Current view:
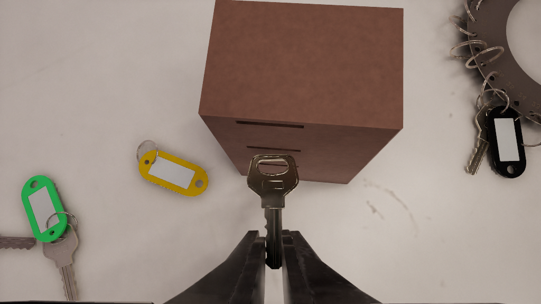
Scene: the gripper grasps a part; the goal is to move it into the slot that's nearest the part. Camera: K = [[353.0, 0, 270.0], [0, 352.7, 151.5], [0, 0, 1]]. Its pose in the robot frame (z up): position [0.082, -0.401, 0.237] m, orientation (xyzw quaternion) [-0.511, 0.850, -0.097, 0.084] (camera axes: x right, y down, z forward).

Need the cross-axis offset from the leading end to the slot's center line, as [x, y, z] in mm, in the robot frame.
[-0.1, -0.2, 1.7]

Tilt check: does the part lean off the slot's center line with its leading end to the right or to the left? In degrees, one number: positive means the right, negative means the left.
-6

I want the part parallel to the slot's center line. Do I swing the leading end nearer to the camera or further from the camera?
nearer

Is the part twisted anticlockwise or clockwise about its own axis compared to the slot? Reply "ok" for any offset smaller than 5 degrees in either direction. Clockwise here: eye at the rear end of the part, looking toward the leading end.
ok

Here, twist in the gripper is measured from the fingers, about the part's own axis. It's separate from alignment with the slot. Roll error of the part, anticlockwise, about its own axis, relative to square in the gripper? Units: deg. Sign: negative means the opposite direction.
0

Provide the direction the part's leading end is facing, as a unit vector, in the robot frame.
[0.88, -0.45, -0.15]

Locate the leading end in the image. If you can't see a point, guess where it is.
(272,154)

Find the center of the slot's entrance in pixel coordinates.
(273,148)

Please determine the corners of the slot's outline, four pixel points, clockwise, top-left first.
(246,145), (300,150), (300,151), (247,147)

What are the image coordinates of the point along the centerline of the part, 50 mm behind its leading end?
(273,266)

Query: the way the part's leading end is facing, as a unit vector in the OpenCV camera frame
[-0.01, -0.92, 0.39]

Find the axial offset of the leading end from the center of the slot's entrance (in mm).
2.4 mm

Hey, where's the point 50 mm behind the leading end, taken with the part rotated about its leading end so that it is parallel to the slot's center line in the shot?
(261,266)

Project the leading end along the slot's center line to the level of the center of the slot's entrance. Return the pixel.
(273,149)

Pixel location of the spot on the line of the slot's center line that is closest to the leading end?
(273,153)
